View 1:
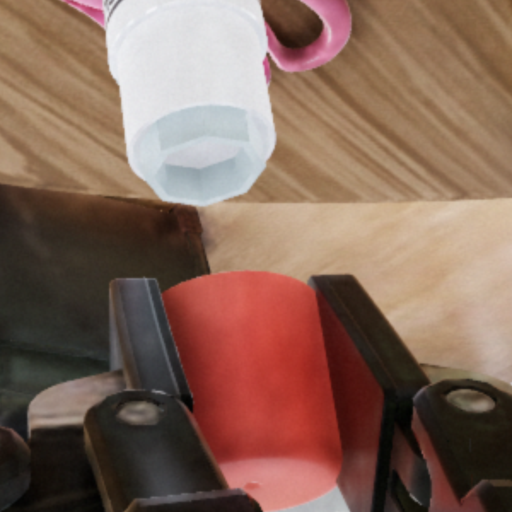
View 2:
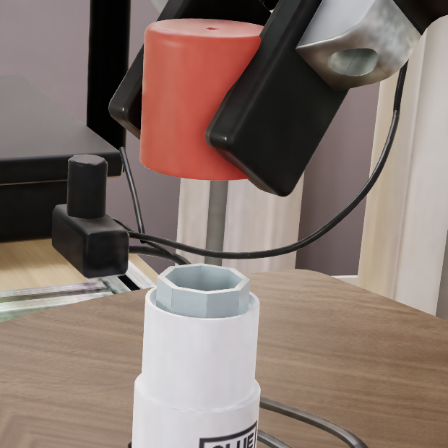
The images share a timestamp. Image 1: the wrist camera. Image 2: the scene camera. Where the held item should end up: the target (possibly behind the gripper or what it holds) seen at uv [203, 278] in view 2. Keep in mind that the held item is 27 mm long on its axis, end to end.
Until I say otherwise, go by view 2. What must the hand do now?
It's lined up and straight, so guide it straight on.
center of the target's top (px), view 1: (204, 172)
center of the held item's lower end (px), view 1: (229, 315)
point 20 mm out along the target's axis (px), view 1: (220, 283)
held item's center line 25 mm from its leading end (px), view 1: (250, 476)
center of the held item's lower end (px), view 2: (207, 163)
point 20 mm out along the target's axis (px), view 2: (209, 183)
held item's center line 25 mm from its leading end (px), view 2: (213, 35)
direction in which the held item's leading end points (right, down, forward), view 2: [-0.06, 0.95, 0.32]
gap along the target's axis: 24 mm
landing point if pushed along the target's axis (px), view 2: (200, 281)
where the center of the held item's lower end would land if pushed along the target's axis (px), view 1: (209, 179)
